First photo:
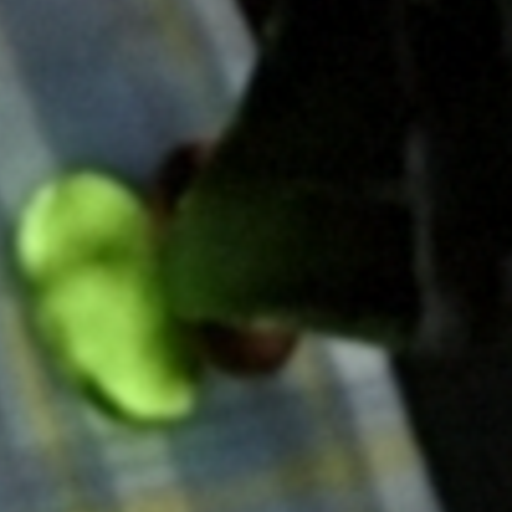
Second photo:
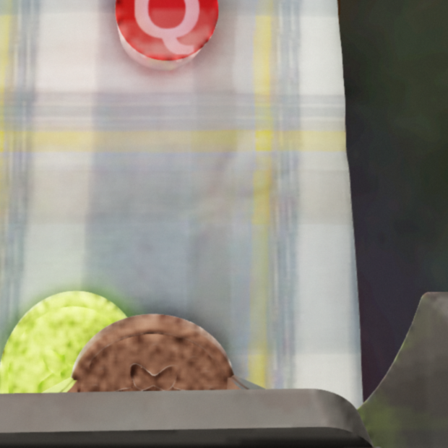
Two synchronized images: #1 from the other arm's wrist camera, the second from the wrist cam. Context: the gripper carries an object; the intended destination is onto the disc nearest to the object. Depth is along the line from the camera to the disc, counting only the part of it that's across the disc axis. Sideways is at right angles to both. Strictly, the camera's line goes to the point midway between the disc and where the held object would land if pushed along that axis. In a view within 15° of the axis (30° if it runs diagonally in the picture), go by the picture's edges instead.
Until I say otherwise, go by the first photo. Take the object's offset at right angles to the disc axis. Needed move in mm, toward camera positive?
25 mm

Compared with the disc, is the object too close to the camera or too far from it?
Too far

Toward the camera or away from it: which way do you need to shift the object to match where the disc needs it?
Toward

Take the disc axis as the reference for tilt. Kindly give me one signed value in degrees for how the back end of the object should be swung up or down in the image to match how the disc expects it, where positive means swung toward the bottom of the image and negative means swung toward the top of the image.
-12°

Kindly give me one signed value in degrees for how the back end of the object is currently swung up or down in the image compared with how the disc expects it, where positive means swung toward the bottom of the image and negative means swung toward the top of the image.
+12°
